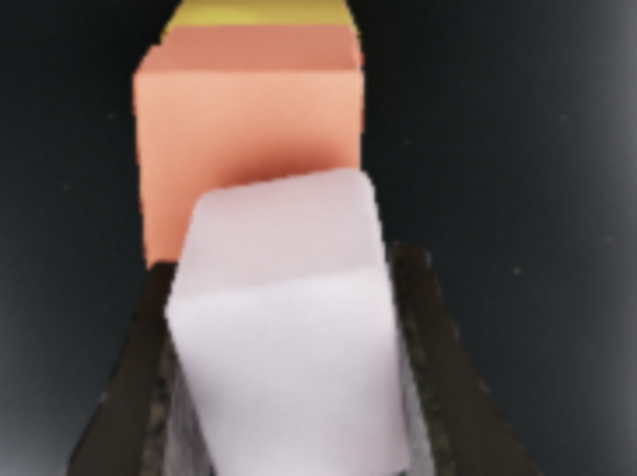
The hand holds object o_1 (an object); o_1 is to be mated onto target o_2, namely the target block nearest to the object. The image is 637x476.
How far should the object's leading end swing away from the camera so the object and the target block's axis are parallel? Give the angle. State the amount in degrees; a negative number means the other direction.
0
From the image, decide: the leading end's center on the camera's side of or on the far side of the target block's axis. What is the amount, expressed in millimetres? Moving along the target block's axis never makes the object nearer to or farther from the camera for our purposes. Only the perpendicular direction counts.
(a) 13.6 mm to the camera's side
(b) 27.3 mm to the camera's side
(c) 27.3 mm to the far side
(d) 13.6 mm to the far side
d
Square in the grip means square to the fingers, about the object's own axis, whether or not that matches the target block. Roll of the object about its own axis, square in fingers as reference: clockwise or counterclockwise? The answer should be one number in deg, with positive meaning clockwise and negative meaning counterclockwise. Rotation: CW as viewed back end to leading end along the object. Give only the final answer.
-5
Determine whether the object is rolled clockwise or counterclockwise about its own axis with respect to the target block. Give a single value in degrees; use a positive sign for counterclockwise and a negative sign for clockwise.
11
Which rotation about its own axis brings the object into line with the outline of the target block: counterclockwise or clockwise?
Clockwise
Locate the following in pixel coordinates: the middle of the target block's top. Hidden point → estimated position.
[249, 182]
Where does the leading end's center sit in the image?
[298, 272]
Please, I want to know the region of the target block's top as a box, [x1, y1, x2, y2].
[131, 69, 364, 285]
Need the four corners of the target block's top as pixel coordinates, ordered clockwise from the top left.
[131, 70], [364, 69], [355, 285], [146, 284]
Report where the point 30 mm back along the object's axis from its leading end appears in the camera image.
[296, 390]
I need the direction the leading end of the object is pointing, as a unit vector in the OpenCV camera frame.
[0.07, -0.45, 0.89]
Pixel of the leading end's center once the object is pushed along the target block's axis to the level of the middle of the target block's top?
[298, 264]
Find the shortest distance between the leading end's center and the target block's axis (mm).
15.7 mm
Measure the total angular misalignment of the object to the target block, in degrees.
1°
